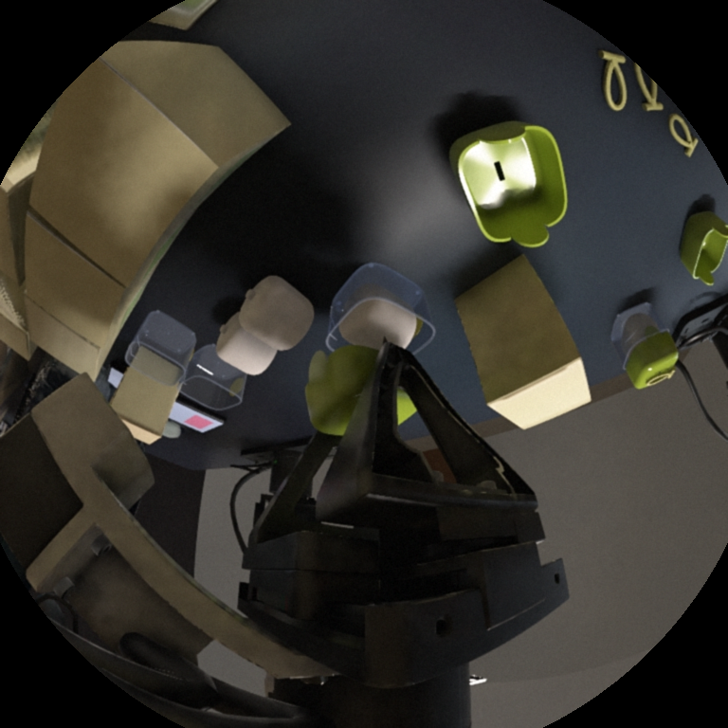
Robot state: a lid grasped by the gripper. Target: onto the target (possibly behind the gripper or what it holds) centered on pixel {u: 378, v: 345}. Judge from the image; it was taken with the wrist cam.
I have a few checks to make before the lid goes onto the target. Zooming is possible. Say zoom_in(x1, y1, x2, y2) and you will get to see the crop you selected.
zoom_in(290, 290, 460, 460)
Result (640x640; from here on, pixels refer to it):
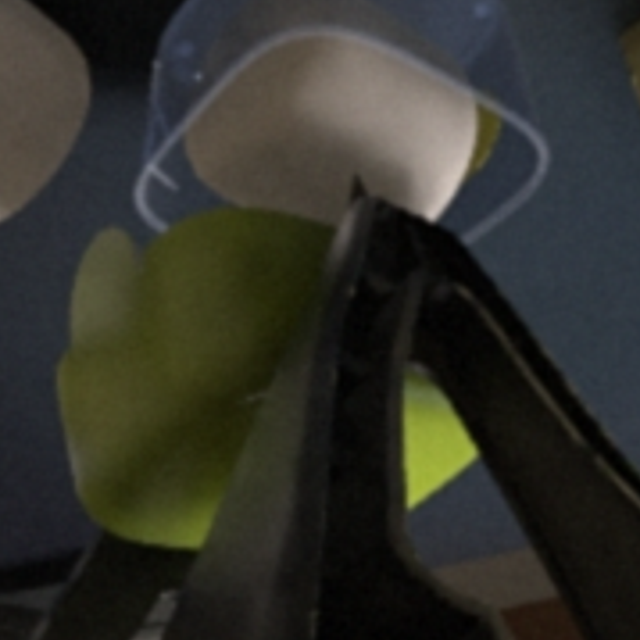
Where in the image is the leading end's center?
(249, 281)
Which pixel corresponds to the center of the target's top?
(333, 209)
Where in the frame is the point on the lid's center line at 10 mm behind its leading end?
(264, 343)
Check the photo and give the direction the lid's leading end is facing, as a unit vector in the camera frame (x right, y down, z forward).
[-0.20, -0.77, 0.60]
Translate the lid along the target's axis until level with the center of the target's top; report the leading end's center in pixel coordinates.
(250, 236)
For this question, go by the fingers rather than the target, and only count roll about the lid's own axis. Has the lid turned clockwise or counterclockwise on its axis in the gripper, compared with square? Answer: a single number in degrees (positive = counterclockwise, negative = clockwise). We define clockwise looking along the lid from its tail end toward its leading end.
-1
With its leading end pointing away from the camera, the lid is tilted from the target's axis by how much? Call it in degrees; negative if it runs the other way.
3
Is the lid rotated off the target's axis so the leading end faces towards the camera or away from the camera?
Away
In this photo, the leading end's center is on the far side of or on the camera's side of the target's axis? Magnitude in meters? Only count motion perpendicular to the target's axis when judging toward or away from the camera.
Far side, 0.006 m
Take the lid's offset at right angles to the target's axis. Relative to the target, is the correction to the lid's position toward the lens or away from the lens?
Toward the lens
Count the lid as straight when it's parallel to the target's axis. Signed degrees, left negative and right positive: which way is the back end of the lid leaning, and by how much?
+12°
